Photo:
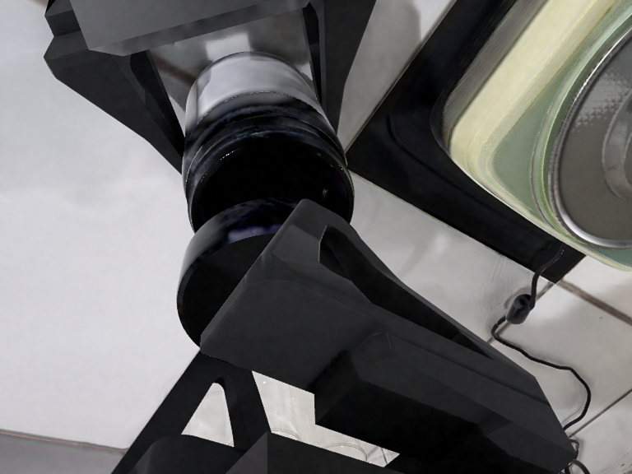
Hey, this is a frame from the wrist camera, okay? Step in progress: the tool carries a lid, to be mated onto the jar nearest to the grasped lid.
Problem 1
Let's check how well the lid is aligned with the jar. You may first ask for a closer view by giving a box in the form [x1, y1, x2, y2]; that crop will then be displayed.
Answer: [170, 80, 540, 450]
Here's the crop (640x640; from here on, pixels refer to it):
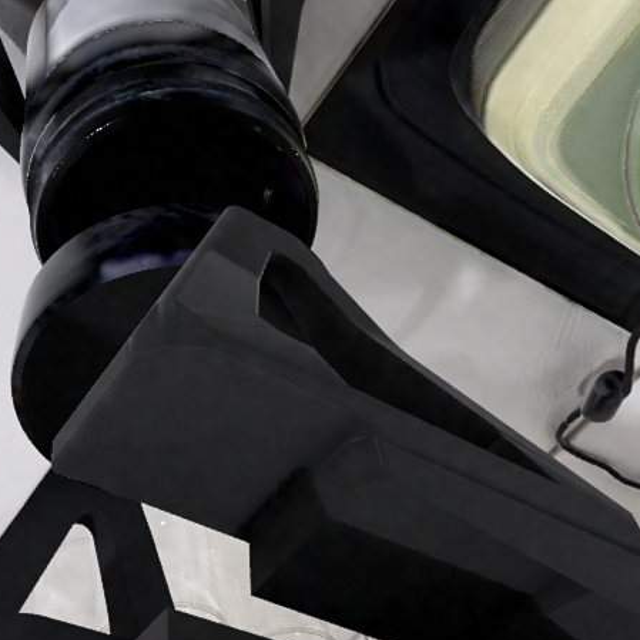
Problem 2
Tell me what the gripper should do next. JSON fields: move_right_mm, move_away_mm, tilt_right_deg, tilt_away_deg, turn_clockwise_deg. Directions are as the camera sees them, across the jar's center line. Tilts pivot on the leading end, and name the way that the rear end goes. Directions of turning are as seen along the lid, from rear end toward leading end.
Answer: {"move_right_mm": 4.1, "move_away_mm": -17.1, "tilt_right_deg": 6, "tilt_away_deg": 1, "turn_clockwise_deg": 0}
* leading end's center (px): [184, 338]
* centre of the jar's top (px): [181, 232]
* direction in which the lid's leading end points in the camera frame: [-0.09, -0.58, 0.81]
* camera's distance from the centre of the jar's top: 17.5 cm
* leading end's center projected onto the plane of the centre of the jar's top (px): [176, 301]
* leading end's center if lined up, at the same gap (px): [190, 267]
